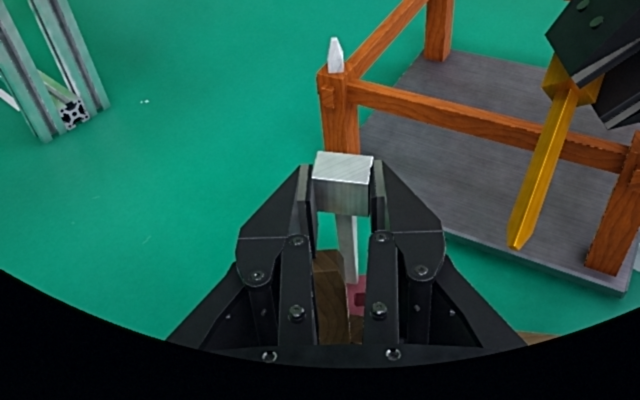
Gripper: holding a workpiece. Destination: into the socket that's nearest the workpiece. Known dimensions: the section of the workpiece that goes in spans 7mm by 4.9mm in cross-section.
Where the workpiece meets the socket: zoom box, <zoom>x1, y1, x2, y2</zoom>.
<zoom>280, 230, 390, 340</zoom>
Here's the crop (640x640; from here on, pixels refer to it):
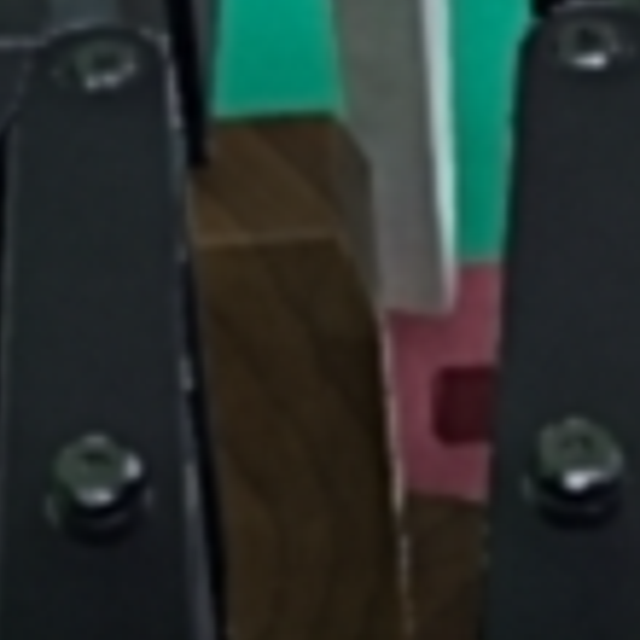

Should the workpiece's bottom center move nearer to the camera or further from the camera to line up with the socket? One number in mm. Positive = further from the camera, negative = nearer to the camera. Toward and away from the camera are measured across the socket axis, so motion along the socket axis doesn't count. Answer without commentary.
-5.0

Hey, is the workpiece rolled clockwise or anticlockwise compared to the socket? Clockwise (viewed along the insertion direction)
clockwise

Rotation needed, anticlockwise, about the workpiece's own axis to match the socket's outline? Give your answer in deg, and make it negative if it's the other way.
12

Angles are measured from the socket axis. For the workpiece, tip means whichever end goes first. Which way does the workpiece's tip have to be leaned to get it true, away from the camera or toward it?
Toward

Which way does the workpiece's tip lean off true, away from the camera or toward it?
Away

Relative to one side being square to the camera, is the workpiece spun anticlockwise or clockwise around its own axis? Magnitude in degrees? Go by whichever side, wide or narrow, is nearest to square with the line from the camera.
13° clockwise

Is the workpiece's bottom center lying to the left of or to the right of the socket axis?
left
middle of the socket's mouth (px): (491, 402)
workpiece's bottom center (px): (410, 298)
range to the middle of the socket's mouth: 27.1 cm
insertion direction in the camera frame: [0.08, 0.70, 0.71]
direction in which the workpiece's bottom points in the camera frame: [0.08, 0.57, 0.81]
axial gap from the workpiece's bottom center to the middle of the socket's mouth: 7.9 mm
